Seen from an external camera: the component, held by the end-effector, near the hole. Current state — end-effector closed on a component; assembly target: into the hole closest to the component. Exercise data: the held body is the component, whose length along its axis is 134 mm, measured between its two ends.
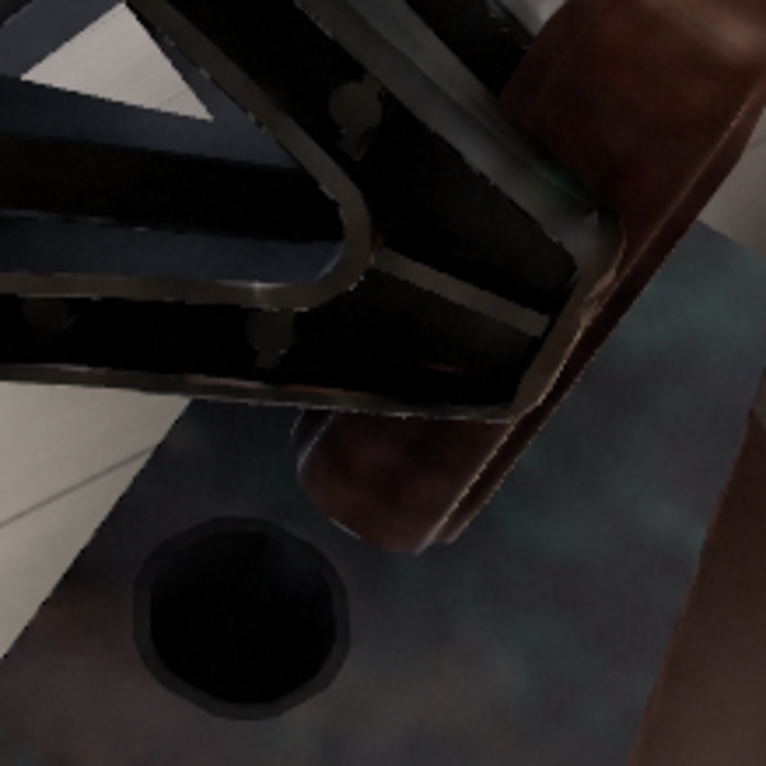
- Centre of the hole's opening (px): (244, 614)
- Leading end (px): (364, 498)
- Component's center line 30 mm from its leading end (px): (589, 169)
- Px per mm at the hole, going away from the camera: 11.5
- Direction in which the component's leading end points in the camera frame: [-0.52, 0.69, 0.51]
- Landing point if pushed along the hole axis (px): (314, 591)
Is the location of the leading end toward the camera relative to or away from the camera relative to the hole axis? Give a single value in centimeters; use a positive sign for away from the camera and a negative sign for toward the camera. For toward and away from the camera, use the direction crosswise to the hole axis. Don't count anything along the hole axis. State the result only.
0.45
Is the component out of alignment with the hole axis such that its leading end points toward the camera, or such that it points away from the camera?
Toward
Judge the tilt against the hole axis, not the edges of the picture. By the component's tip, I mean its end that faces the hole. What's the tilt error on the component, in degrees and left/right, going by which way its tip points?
6° left
